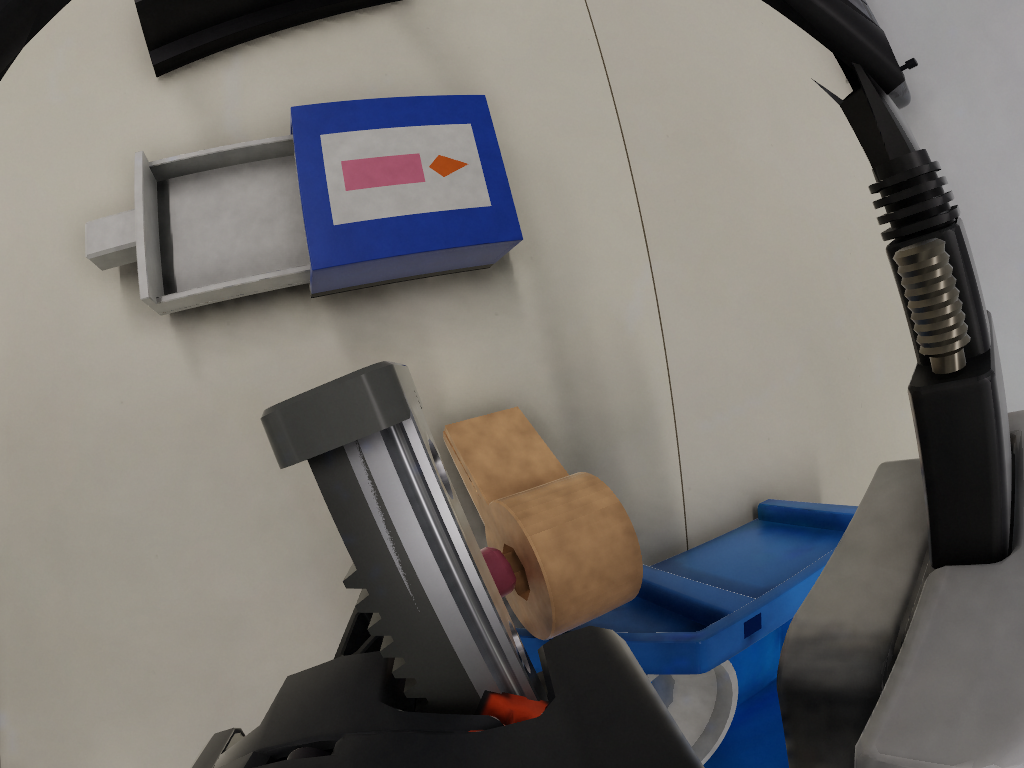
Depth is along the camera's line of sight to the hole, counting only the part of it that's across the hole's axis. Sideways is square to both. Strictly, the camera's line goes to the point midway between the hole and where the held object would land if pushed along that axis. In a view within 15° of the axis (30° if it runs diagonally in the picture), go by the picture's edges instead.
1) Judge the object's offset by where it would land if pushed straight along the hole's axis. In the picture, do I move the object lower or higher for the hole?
Move it lower in the picture.
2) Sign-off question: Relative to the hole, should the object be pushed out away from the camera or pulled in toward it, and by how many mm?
Out away from the camera, 1.5 mm
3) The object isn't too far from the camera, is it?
No, it isn't.
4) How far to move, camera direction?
1.5 mm away from the camera.
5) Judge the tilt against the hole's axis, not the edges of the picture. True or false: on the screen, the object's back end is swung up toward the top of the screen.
False
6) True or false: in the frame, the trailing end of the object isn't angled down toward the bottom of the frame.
False
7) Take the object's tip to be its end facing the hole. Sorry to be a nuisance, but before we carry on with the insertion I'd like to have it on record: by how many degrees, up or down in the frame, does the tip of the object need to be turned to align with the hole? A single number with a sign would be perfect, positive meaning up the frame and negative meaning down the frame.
-9°
